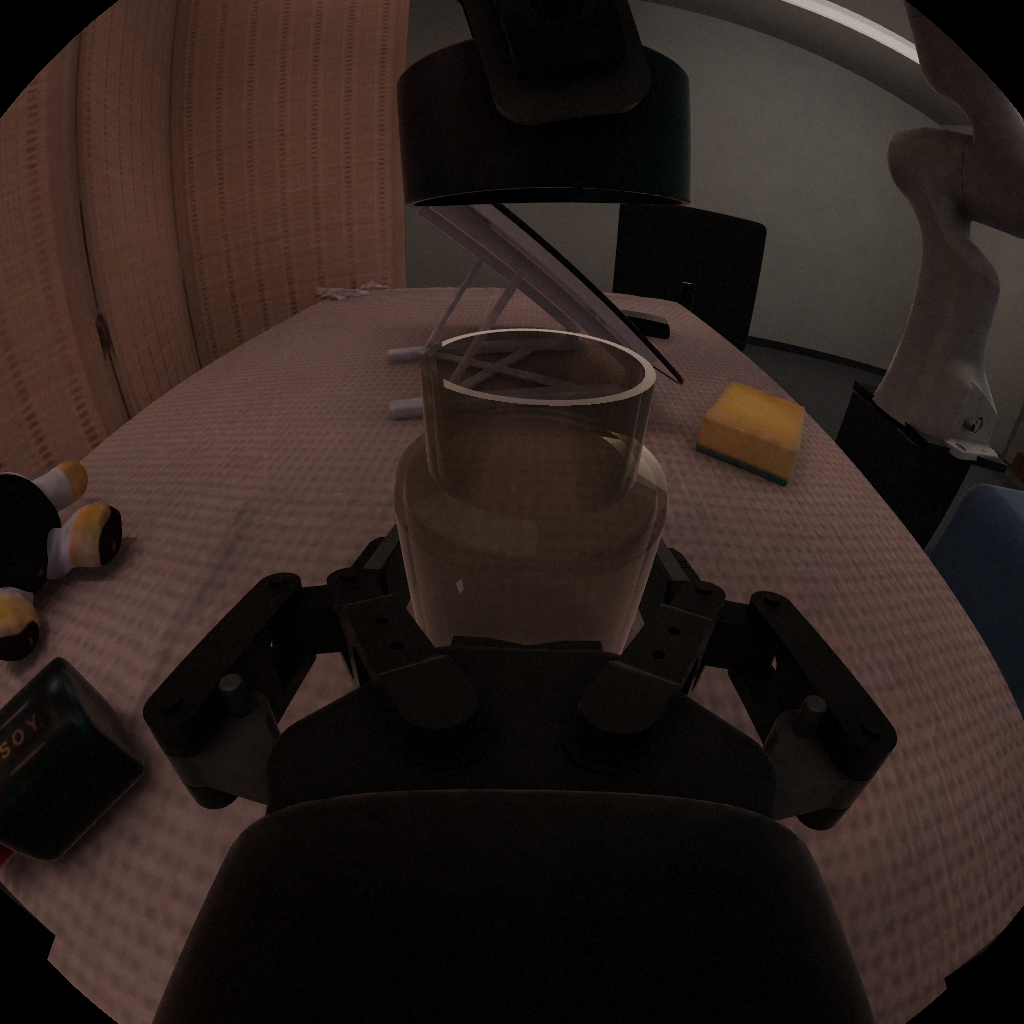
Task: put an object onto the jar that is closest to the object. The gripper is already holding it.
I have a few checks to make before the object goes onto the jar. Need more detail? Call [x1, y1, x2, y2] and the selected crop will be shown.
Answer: [350, 70, 870, 590]
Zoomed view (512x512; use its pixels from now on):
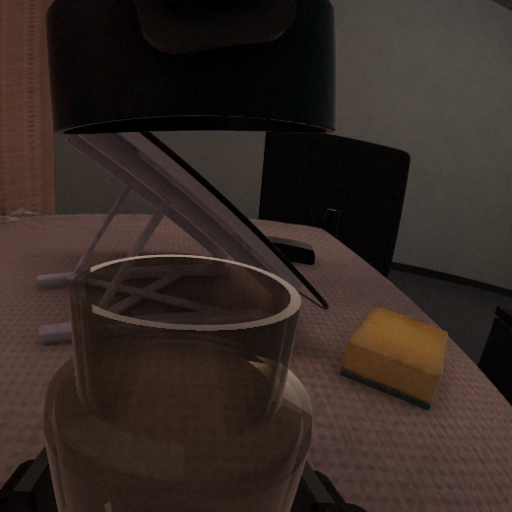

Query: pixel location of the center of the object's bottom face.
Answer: [194, 125]

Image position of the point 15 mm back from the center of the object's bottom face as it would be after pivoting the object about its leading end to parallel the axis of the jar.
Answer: [197, 61]

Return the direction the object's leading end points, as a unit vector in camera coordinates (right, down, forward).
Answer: [0.04, 0.80, 0.60]

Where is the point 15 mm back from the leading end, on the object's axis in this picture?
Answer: [192, 61]

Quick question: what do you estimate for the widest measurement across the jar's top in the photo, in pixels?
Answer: 234 px

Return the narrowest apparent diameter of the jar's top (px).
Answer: 75 px

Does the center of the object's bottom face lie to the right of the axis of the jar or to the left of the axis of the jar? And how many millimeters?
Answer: 0 mm

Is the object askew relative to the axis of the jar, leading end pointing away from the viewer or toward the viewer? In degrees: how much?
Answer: 0°

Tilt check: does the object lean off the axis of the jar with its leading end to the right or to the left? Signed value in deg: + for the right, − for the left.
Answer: 4

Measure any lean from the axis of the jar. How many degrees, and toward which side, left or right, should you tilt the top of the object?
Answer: 4 degrees, right

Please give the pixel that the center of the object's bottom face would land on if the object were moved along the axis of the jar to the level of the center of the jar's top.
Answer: [187, 282]

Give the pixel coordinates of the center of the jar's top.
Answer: [185, 283]
